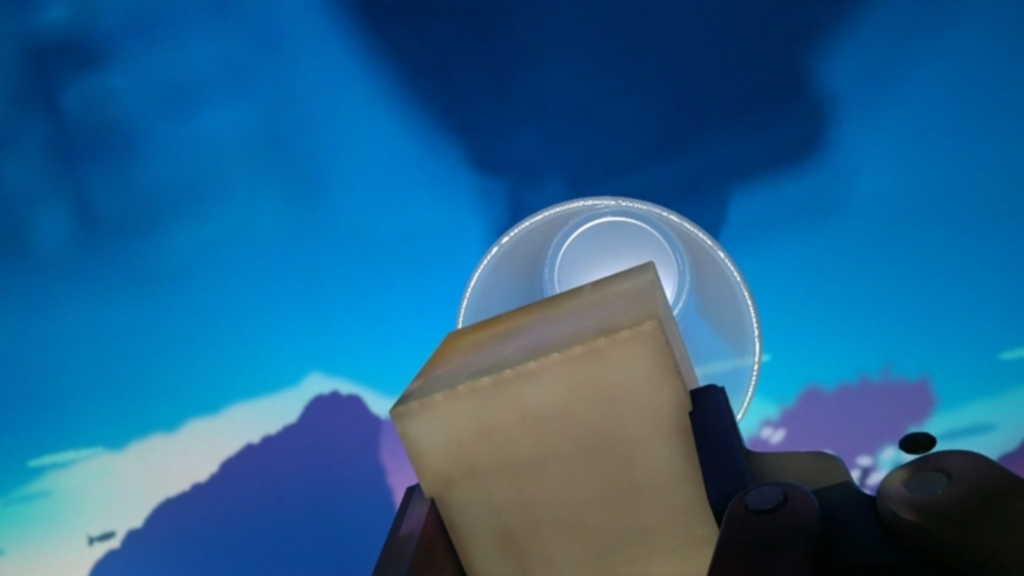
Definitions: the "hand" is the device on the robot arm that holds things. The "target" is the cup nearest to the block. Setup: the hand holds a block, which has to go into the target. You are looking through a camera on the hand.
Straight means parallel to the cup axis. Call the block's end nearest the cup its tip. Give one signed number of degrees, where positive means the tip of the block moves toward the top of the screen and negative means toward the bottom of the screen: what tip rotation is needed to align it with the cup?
-2

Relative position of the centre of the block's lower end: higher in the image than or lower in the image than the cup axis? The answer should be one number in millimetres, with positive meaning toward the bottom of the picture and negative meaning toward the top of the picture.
-4

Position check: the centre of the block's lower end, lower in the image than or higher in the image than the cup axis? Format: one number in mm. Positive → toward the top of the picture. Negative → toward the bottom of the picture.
4
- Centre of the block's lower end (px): [586, 397]
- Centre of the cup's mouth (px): [603, 350]
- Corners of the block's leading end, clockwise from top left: [447, 332], [653, 259], [728, 463], [526, 523]
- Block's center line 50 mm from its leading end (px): [569, 495]
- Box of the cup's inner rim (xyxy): [461, 205, 753, 486]
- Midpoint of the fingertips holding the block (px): [581, 471]
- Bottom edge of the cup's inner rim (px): [601, 487]
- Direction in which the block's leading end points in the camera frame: [0.14, -0.22, 0.96]
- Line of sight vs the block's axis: 20°
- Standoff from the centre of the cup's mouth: 56 mm
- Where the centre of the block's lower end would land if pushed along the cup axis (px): [598, 337]
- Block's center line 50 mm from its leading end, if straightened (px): [568, 487]
